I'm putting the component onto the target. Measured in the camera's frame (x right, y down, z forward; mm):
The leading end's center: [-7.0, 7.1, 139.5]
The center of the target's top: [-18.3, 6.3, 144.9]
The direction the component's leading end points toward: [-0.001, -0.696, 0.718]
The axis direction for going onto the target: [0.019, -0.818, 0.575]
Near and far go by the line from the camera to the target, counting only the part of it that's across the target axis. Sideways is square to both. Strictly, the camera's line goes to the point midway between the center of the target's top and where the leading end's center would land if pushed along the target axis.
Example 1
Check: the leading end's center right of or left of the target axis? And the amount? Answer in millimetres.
10.8 mm right

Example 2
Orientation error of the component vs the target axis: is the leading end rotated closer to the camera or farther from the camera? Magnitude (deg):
11 deg farther

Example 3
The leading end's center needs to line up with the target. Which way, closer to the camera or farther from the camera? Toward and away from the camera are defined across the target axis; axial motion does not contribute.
farther
